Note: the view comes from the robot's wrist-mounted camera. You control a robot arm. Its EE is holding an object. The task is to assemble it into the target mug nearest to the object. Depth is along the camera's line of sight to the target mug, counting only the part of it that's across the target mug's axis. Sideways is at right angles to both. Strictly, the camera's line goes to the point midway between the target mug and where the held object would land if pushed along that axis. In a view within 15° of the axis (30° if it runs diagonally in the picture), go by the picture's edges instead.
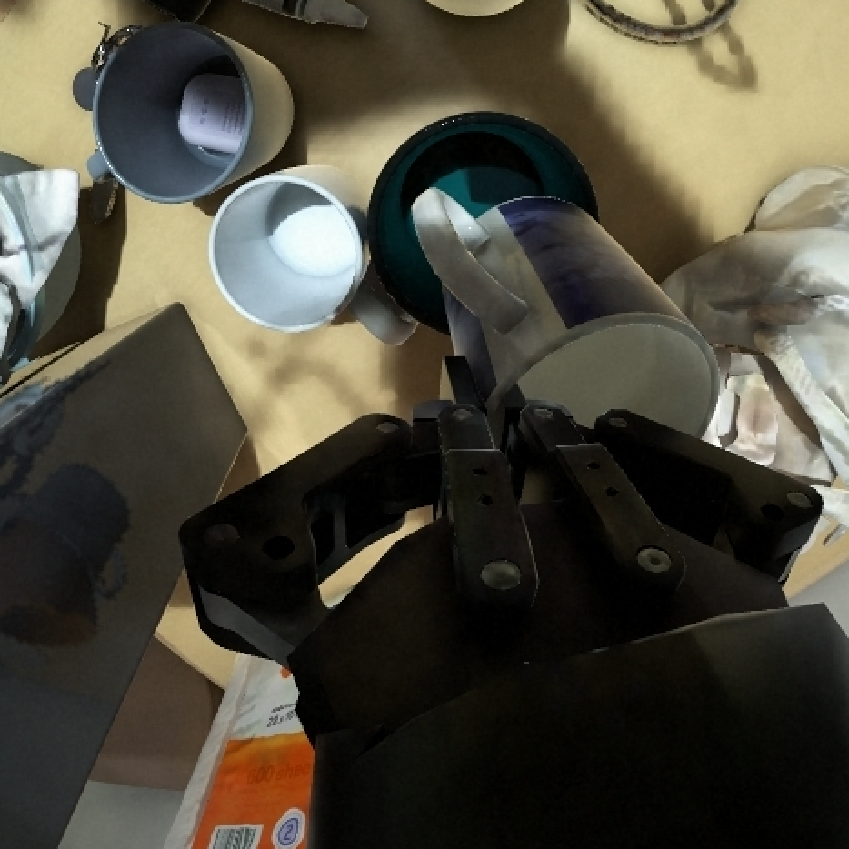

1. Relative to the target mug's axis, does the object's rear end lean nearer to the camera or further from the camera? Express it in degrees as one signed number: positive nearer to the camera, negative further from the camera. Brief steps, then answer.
Leading end at (529, 280)
50 mm back along its center line: (564, 346)
If it were straight, that would be at (551, 323)
The difference has a component of 27.9 px further from the camera
At about 2.63 px/mm, that's 27.9 / 2.63 = 10.6 mm
Its rear end leans asin(10.6 / 50) = 12° that way, so its leading end points nearer to the camera
=> -12
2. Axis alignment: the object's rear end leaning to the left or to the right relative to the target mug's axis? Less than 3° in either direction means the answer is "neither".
neither
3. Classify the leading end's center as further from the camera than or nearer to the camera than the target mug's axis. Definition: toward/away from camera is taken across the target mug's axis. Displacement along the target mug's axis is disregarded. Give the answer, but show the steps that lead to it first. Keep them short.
Leading end at (529, 280), target mug at (485, 232)
Gap along the axis ≈ 10.2 mm
Pushed straight in, it lands at (525, 273)
Its miss has a component of 53.9 px further from the camera
Scale that way ≈ 2.22 px/mm
Offset = 53.9 / 2.22 = 24.3 mm
=> Further
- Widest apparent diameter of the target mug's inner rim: 214 px
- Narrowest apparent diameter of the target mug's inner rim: 209 px
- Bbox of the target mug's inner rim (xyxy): [377, 122, 591, 333]
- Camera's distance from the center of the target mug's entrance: 23.5 cm
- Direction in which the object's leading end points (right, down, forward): [0.03, -0.51, 0.86]
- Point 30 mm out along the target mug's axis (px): (492, 249)
